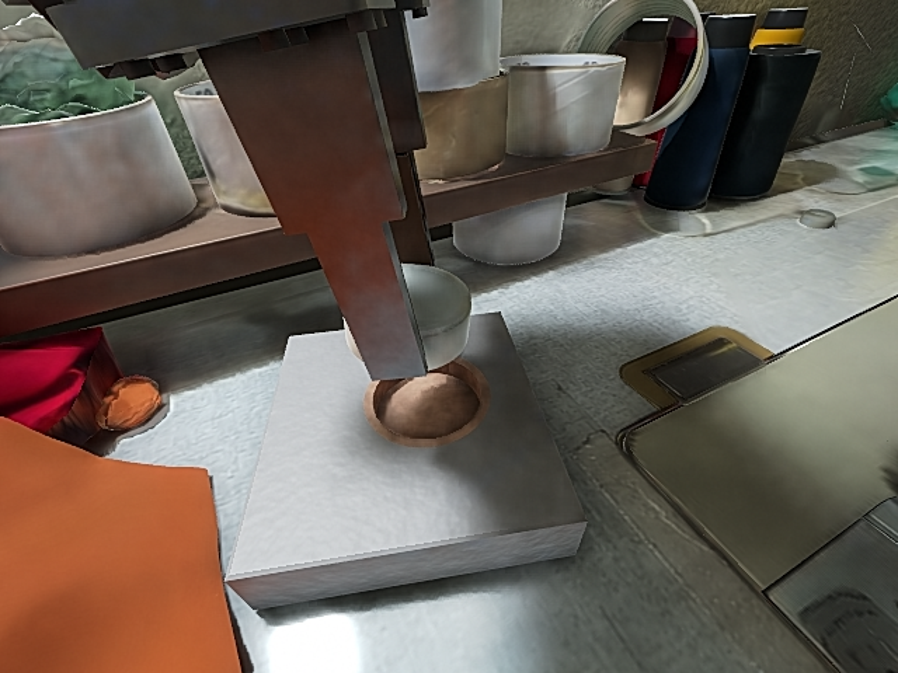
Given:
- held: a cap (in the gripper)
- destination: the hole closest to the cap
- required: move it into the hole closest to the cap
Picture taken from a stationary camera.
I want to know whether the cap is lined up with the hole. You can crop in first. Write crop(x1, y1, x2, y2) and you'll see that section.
crop(290, 270, 520, 500)
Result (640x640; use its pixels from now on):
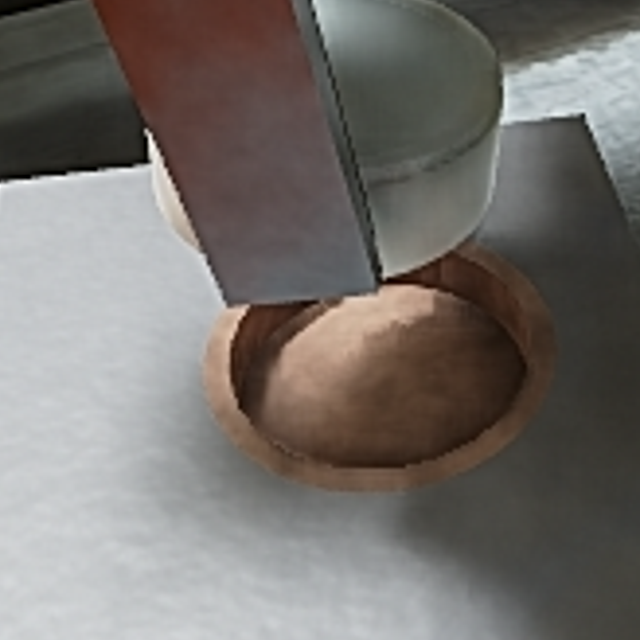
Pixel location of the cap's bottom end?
(326, 173)
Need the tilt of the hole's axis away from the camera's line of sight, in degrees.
43°
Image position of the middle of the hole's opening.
(380, 344)
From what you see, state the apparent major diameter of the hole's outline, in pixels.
304 px
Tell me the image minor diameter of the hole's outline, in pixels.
225 px
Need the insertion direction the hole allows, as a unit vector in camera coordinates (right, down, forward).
[0.04, 0.77, 0.63]
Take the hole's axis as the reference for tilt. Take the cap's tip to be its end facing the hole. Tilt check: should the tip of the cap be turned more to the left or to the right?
right
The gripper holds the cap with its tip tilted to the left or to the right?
The tip is tilted to the left.
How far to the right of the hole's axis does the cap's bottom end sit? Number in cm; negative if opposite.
-0.4
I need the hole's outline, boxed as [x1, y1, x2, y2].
[228, 242, 530, 469]
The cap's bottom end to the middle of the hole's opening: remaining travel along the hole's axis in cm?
3.2 cm
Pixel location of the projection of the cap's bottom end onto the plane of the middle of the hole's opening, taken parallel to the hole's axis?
(350, 348)
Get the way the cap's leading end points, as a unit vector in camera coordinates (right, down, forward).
[-0.06, 0.77, 0.63]
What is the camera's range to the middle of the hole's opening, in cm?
16.1 cm
